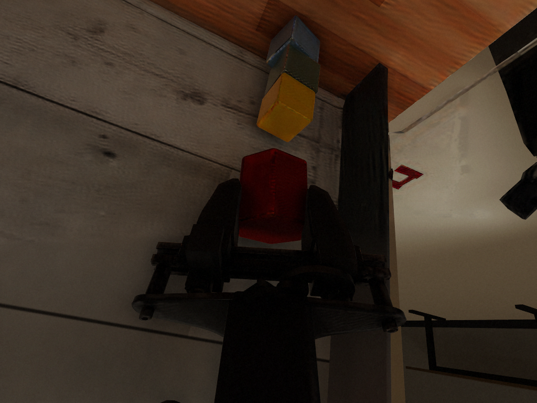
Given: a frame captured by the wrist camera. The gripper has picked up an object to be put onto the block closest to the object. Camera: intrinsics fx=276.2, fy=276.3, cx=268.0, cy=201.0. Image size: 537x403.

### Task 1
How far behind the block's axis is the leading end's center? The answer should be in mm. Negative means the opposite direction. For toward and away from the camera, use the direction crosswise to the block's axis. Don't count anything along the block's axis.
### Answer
-5.0
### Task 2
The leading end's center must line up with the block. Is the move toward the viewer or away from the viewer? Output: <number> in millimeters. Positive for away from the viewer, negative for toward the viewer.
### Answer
+5.0
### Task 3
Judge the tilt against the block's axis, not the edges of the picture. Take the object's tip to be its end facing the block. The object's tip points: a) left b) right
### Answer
a
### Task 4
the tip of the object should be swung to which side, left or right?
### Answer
right
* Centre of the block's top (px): (283, 124)
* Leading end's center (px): (273, 169)
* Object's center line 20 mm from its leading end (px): (272, 198)
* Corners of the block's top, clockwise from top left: (276, 101), (312, 121), (288, 143), (256, 126)
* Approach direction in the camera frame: [0.16, -0.87, 0.46]
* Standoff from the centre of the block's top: 41.7 mm
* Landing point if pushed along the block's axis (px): (282, 118)
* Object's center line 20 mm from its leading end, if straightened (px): (268, 197)
